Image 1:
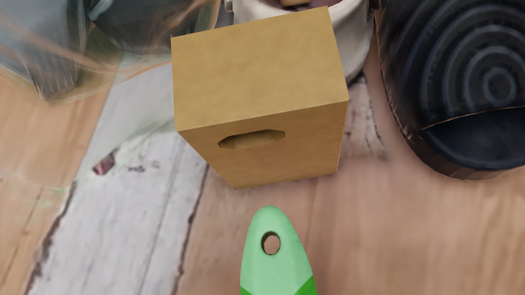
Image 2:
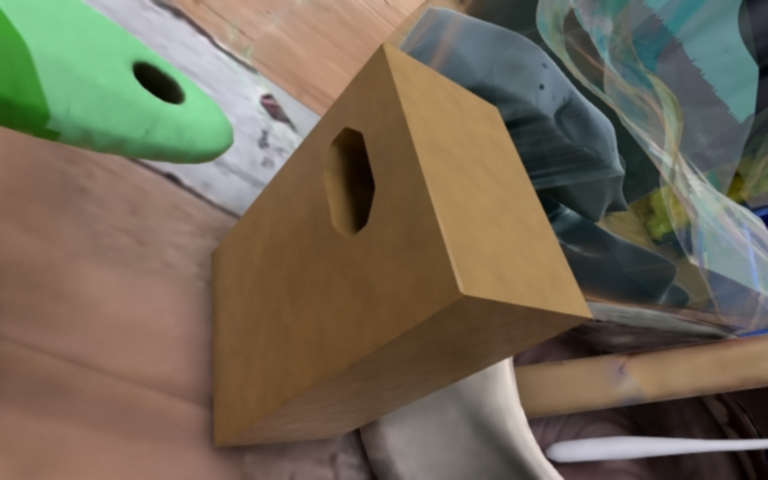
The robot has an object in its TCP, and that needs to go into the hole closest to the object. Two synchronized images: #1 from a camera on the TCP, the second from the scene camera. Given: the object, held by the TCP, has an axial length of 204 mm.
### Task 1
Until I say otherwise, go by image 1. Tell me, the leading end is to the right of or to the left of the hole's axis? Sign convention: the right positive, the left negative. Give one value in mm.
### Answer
3

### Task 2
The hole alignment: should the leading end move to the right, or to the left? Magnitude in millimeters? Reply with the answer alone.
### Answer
Left, 3 mm

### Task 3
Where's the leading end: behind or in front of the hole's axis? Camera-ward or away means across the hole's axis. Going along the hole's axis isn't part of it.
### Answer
In front

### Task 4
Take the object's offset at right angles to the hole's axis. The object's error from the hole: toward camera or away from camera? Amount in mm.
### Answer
Toward camera, 3 mm.

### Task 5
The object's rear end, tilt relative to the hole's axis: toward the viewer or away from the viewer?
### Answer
Toward

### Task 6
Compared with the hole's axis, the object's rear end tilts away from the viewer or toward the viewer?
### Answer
Toward
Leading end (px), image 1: [267, 206]
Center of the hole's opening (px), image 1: [251, 139]
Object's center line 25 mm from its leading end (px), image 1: [275, 271]
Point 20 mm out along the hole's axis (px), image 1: [257, 183]
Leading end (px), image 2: [228, 141]
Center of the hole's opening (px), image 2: [347, 180]
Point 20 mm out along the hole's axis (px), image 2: [270, 154]
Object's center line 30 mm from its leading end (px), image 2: [45, 57]
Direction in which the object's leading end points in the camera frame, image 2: [0.66, 0.26, 0.71]
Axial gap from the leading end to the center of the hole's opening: 31 mm
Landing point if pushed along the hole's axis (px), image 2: [357, 184]
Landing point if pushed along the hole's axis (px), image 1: [258, 135]
